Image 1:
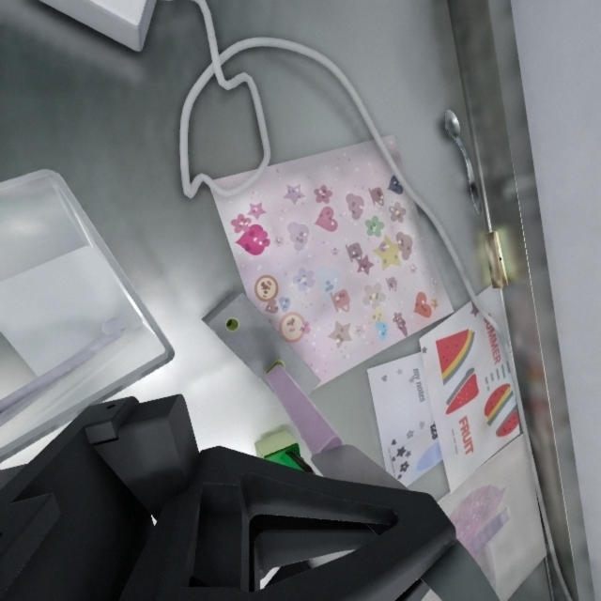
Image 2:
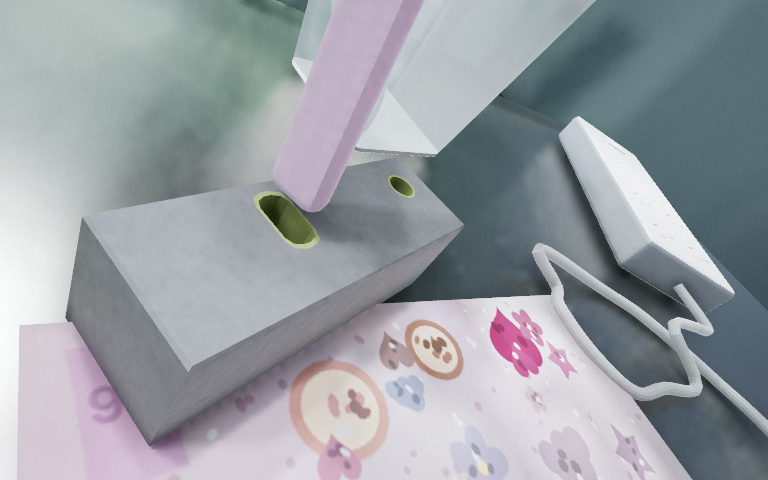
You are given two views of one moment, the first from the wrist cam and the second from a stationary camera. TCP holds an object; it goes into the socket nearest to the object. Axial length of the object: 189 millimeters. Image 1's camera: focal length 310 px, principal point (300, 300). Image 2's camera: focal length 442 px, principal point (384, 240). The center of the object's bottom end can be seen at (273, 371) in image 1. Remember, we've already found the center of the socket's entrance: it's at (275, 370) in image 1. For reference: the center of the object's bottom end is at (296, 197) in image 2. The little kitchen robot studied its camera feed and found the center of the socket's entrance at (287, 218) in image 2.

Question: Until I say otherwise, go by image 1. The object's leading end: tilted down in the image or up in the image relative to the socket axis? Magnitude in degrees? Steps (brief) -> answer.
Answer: Leading end at (273, 371)
50 mm back along its center line: (292, 398)
If it were straight, that would be at (301, 391)
The difference has a component of 5.4 px down in the image
At about 1.6 px/mm, that's 5.4 / 1.6 = 3.4 mm
Its back end leans asin(3.4 / 50) = 4° that way, so its leading end points up in the image
Answer: up, 4 deg
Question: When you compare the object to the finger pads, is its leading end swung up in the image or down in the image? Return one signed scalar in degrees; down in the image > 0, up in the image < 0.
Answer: 1
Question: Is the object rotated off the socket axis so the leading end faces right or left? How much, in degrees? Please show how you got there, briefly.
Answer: Leading end at (273, 371)
50 mm back along its center line: (292, 398)
If it were straight, that would be at (301, 391)
The difference has a component of 8.9 px left
At about 1.49 px/mm, that's 8.9 / 1.49 = 6.0 mm
Its back end leans asin(6.0 / 50) = 7° that way, so its leading end points right
Answer: right, 7 deg
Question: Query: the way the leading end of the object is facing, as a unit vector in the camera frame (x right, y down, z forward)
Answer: [-0.31, -0.11, 0.94]
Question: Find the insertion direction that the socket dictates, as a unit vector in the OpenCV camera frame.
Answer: [-0.42, -0.04, 0.91]
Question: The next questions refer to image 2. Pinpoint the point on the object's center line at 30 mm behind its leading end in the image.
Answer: (345, 77)
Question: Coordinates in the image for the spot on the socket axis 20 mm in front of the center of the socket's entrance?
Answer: (323, 154)
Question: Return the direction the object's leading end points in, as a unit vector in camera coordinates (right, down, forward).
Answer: [-0.43, 0.74, 0.51]
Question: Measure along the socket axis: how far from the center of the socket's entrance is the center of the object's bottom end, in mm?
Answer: 4.9 mm
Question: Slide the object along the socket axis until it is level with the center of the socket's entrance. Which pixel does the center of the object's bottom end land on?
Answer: (288, 211)
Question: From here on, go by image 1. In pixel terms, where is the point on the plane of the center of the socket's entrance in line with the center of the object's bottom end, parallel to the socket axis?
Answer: (271, 370)
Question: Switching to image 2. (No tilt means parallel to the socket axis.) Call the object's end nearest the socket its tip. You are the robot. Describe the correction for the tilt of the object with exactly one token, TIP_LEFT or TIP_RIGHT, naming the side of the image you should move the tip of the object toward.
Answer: TIP_LEFT
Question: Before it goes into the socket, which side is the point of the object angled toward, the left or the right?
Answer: It's angled toward the right.
